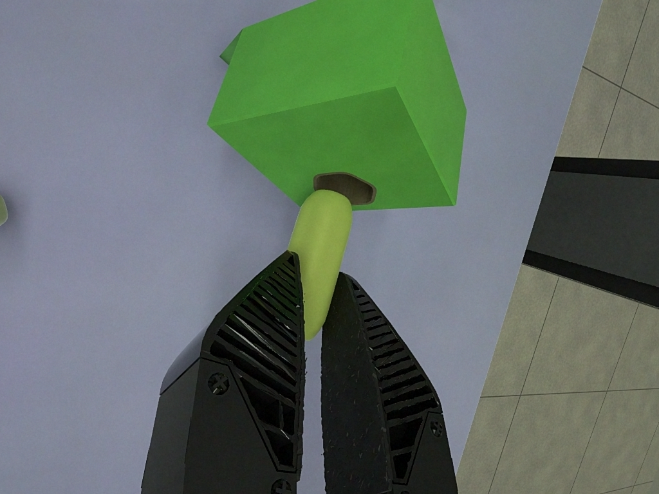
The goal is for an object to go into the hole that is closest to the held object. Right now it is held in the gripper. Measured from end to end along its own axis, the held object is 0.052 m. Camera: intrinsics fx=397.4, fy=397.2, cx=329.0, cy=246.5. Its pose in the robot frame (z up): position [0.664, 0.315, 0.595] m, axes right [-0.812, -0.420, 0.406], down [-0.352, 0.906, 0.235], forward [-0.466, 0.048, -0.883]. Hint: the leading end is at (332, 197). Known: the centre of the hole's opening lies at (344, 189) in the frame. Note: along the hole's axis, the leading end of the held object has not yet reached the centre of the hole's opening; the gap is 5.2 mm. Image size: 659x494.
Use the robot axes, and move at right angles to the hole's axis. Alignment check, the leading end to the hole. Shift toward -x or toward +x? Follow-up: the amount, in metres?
-x, 0.0045 m
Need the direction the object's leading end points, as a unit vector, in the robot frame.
[0.00, -0.95, -0.32]
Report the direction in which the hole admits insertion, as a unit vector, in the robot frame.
[0.00, -0.90, -0.43]
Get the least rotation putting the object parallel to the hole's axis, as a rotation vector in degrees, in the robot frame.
[7, 0, 0]
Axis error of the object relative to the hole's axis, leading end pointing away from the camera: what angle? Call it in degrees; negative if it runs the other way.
-5.8
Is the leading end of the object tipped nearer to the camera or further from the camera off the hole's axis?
nearer
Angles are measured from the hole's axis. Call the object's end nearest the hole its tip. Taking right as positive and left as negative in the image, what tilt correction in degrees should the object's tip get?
-3.3°
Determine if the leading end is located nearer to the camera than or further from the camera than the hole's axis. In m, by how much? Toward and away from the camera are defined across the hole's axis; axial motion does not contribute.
nearer, 0.0023 m
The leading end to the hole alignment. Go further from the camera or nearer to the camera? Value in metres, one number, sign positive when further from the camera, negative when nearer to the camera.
0.0023
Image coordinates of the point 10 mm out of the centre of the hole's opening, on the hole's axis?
(339, 213)
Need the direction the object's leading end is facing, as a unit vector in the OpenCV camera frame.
[0.27, -0.93, 0.24]
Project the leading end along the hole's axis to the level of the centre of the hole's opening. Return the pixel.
(335, 184)
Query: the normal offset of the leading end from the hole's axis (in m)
0.0045 m
